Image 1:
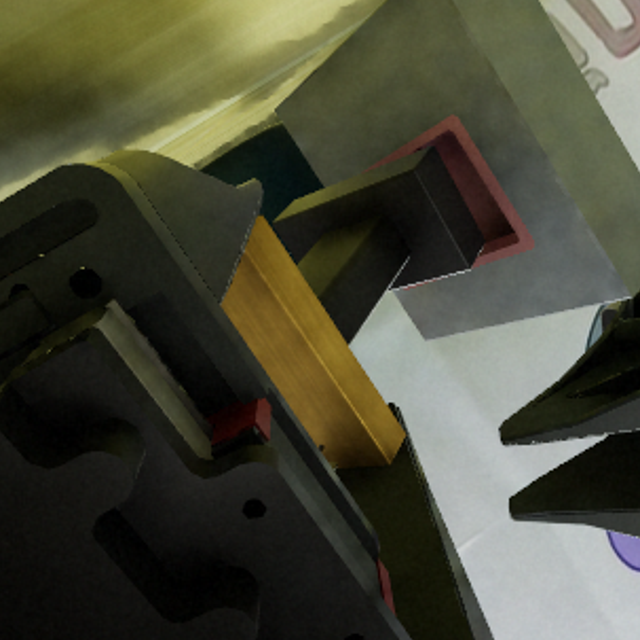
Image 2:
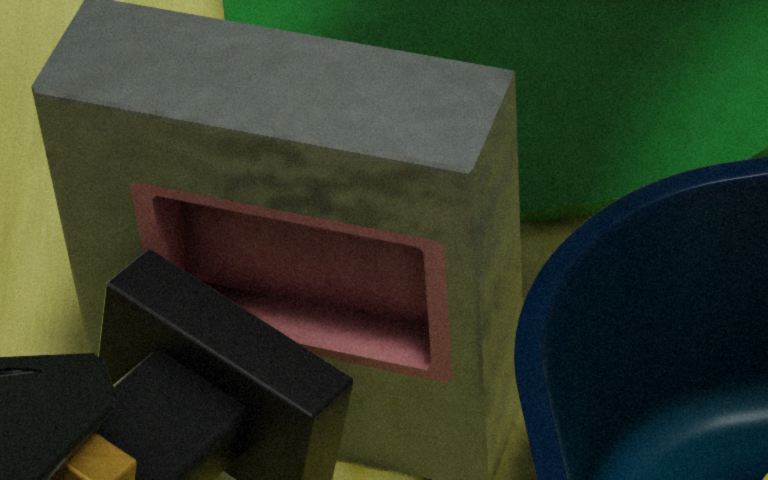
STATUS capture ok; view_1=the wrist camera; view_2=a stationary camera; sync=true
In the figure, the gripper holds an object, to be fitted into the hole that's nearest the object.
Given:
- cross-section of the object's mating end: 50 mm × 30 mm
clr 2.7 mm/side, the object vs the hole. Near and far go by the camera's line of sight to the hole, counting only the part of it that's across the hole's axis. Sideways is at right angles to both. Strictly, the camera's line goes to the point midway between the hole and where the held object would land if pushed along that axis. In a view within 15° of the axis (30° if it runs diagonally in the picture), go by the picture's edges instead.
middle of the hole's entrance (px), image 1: (425, 214)
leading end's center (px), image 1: (386, 219)
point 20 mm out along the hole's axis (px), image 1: (381, 248)
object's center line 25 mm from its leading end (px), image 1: (347, 270)
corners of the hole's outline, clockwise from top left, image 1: (347, 191), (450, 128), (521, 242), (405, 282)
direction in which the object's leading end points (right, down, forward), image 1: [0.42, -0.56, 0.72]
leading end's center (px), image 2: (242, 362)
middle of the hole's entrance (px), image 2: (293, 284)
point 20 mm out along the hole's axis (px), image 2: (258, 358)
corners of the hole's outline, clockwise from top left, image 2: (151, 194), (422, 248), (431, 371), (173, 317)
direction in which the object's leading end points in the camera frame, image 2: [0.57, -0.51, 0.64]
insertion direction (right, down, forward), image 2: [0.31, -0.70, 0.65]
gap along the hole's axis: 16.8 mm
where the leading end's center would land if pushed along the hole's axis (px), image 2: (272, 300)
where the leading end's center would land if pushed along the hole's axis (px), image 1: (424, 191)
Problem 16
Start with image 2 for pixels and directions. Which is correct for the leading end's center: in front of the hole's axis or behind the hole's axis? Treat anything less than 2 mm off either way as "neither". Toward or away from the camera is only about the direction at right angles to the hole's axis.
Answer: behind
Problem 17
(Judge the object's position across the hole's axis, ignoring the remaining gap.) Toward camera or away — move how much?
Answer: 7.7 mm toward the camera.
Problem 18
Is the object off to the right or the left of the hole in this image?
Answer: The left
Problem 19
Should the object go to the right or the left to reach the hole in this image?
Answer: The right
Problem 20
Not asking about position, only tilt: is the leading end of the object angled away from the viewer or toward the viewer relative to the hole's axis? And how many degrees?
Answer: 2° away
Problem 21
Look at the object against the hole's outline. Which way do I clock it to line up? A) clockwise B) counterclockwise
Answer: B
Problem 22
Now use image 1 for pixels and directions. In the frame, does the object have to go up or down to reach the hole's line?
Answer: It has to go down in the frame.
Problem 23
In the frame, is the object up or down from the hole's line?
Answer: It's up from the line in the frame.
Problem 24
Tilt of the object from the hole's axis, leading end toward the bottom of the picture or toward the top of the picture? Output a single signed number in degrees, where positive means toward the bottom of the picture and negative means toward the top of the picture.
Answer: -10
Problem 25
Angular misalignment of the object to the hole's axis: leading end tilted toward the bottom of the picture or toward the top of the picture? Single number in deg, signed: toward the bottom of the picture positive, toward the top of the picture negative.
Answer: -10
